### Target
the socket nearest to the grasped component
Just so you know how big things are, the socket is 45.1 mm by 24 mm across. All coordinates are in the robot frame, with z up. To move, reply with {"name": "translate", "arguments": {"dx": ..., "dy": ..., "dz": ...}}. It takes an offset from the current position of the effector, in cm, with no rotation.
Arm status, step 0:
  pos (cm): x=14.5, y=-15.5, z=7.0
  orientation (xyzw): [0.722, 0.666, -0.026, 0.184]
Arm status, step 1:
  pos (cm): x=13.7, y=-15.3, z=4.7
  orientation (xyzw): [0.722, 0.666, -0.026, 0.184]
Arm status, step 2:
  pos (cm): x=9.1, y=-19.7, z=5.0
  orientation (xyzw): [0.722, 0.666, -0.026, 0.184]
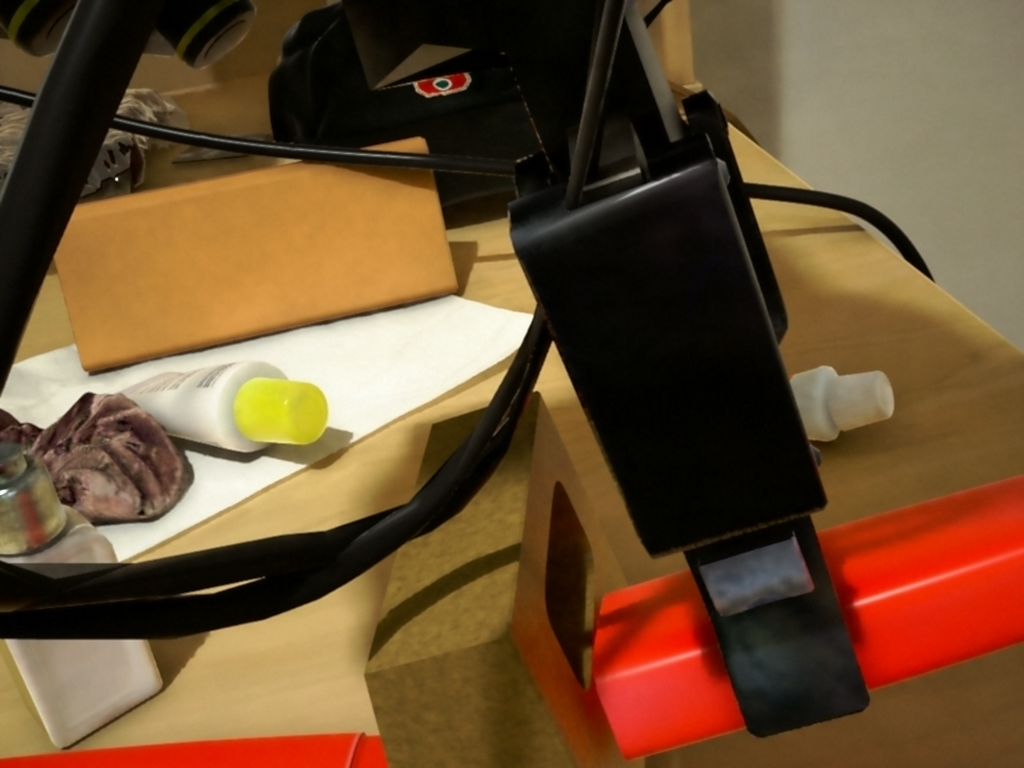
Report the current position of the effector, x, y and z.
x=9.1, y=-19.7, z=5.0
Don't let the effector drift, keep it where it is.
{"name": "translate", "arguments": {"dx": 0.0, "dy": 0.0, "dz": 0.0}}
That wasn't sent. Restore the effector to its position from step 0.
{"name": "translate", "arguments": {"dx": 5.4, "dy": 4.2, "dz": 2.0}}
